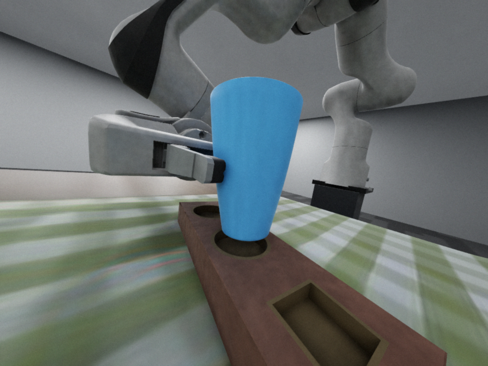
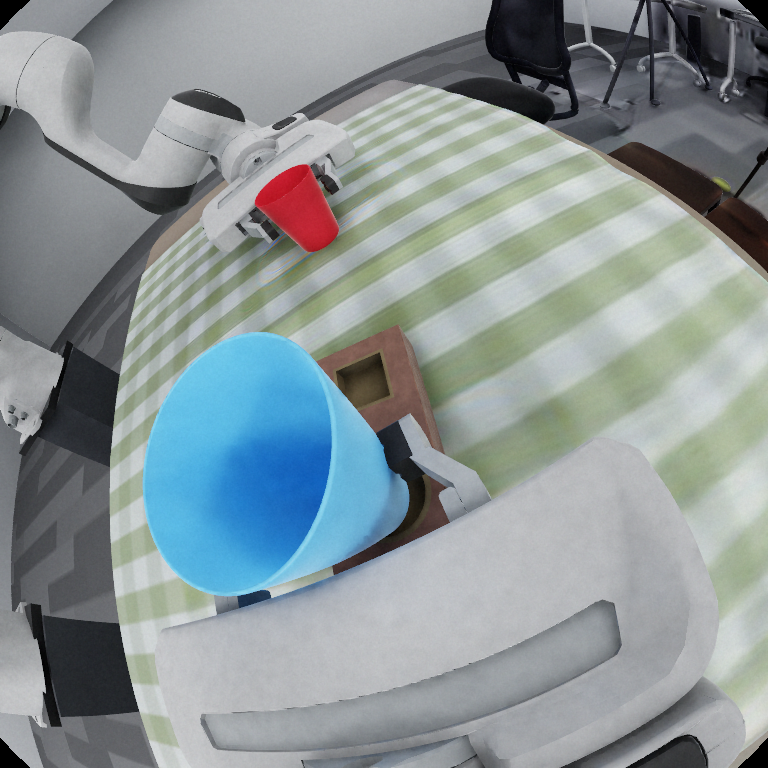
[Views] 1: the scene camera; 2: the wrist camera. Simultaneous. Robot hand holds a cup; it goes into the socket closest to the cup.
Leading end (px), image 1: (245, 230)
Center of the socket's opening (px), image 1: (241, 239)
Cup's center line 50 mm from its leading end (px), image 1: (249, 176)
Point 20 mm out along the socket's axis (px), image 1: (244, 218)
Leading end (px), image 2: (371, 499)
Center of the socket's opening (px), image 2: (384, 494)
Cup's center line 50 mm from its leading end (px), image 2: (324, 487)
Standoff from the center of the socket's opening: 6.7 mm
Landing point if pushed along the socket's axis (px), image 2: (376, 501)
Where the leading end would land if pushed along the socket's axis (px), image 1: (244, 237)
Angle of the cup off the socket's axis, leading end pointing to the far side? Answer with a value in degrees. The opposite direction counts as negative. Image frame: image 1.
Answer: -2.5
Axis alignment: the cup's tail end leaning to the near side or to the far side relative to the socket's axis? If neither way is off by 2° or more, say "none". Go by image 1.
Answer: Far side
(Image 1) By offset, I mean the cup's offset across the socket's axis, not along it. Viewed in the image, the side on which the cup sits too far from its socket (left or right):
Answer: Right
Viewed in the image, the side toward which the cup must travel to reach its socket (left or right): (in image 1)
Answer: Left
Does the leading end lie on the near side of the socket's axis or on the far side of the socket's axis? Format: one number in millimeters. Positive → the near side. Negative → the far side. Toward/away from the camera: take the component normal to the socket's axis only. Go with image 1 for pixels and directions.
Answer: -4.9
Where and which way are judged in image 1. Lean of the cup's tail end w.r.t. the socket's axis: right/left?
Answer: Left
